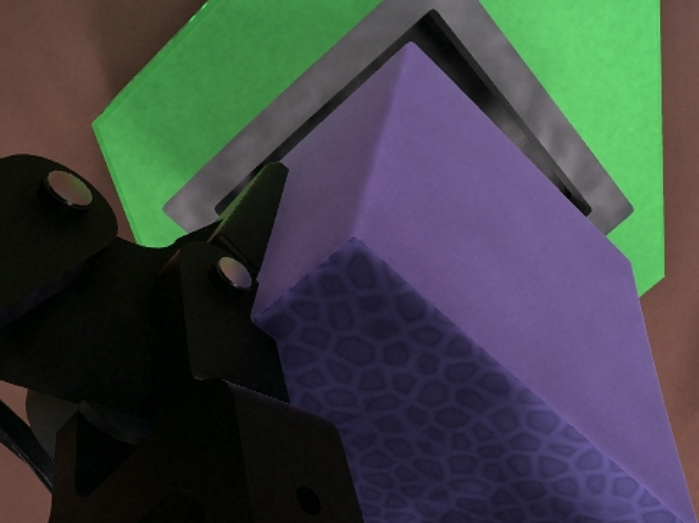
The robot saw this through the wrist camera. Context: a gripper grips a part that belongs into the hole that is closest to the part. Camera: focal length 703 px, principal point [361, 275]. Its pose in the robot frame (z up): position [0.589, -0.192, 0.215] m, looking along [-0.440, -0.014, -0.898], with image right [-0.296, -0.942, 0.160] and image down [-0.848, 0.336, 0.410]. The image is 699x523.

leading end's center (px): [408, 249]
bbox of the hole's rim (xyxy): [212, 0, 594, 377]
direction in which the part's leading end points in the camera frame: [0.15, -0.59, 0.79]
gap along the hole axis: 23 mm
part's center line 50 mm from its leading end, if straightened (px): [489, 388]
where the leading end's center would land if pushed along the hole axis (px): [385, 211]

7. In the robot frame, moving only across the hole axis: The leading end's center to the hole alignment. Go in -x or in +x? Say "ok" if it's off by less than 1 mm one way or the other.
-x

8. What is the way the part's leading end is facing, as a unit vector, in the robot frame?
[0.11, -0.35, -0.93]

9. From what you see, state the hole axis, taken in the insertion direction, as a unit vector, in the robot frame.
[0.00, 0.00, -1.00]

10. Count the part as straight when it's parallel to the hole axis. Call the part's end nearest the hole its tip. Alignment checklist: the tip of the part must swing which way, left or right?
left

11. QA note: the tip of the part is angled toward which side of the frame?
Right

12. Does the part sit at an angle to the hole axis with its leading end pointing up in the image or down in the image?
up

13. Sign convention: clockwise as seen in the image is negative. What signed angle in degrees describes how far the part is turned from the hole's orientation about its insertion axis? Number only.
6
